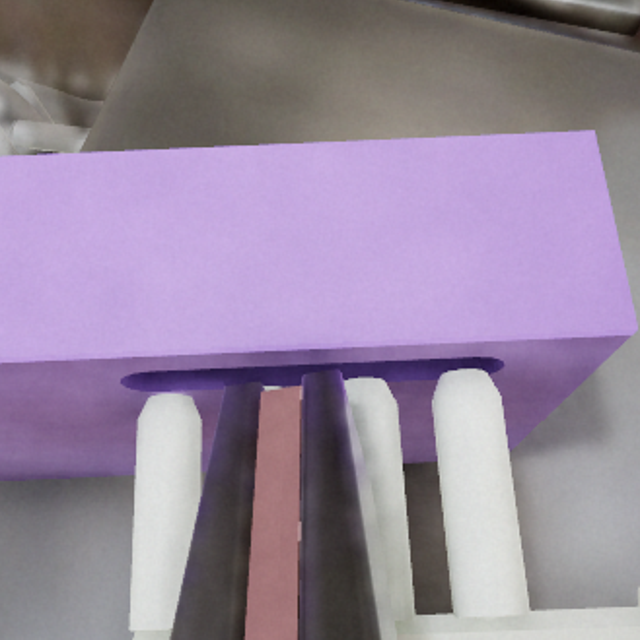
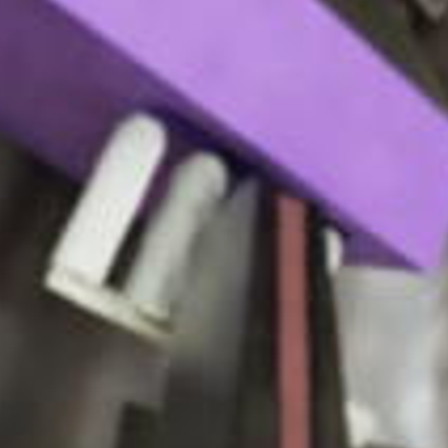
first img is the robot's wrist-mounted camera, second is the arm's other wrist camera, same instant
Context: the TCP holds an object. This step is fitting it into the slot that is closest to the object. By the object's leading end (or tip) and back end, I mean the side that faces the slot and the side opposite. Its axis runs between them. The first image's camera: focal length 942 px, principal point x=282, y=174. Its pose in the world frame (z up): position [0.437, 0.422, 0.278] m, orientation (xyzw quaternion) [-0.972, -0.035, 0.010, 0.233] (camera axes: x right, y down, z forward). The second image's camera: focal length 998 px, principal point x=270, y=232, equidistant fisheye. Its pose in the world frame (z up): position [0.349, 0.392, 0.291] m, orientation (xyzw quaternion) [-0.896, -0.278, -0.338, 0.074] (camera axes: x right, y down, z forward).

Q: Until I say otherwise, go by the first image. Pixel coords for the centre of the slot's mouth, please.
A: x=312, y=375
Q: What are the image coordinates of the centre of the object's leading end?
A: x=312, y=387
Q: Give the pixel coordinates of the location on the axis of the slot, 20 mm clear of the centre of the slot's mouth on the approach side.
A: x=321, y=541
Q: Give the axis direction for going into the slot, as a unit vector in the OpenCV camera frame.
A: [-0.04, -0.89, 0.45]
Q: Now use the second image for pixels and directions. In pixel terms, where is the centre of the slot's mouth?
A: x=253, y=176
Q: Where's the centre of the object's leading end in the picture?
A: x=238, y=179
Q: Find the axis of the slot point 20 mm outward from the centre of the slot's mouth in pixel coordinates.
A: x=207, y=282
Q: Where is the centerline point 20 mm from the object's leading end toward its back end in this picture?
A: x=192, y=283
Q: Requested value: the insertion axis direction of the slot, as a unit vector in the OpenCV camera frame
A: [0.38, -0.89, 0.25]
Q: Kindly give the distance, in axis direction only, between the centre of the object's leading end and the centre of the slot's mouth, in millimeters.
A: 1
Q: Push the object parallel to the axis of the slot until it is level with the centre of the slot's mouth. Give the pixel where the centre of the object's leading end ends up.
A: x=240, y=176
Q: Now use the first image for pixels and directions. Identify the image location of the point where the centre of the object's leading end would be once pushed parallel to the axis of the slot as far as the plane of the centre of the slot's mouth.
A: x=312, y=382
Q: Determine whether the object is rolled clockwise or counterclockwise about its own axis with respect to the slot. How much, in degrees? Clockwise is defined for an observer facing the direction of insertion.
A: 11° counterclockwise
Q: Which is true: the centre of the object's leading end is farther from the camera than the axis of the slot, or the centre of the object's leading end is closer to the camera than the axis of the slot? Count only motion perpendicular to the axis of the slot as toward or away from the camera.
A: Farther
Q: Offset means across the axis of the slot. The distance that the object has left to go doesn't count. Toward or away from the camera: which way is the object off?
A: Away from the camera
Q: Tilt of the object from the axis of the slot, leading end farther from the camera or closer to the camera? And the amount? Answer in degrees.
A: 0°
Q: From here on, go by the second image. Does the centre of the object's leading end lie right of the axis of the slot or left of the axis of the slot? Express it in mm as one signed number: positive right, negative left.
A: -2
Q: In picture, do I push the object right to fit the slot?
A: Yes
